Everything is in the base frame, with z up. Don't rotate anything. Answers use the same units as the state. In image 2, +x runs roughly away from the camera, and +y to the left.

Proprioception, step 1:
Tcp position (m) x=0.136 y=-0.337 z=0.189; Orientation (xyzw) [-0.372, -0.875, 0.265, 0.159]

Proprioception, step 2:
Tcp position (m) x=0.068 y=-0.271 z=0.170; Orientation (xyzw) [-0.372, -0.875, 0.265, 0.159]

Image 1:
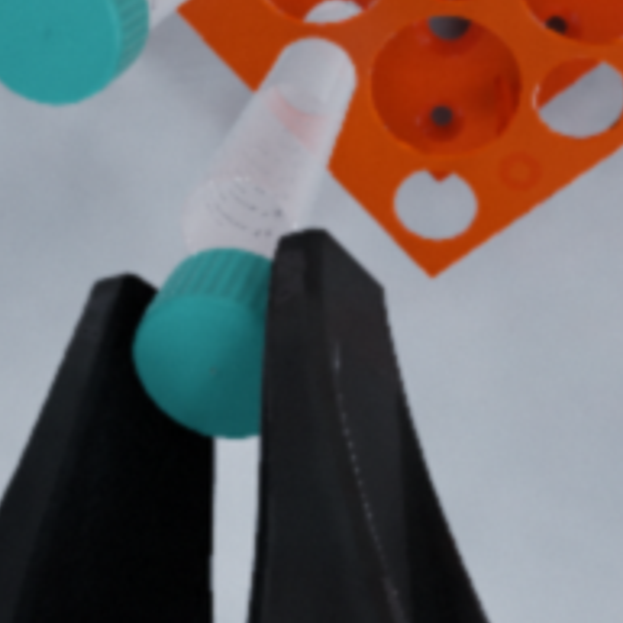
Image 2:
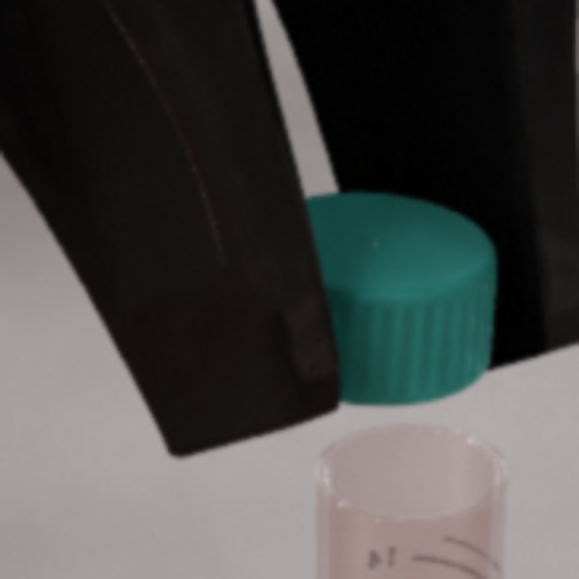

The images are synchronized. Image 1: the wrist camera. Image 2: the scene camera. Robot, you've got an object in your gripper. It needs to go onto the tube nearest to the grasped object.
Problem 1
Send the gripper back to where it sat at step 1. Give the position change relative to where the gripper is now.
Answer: x=0.068 y=-0.066 z=0.019
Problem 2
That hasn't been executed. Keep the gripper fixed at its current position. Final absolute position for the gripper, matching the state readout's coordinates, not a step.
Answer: x=0.068 y=-0.271 z=0.170
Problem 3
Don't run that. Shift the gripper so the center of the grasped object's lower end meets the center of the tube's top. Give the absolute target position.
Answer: x=0.061 y=-0.276 z=0.162
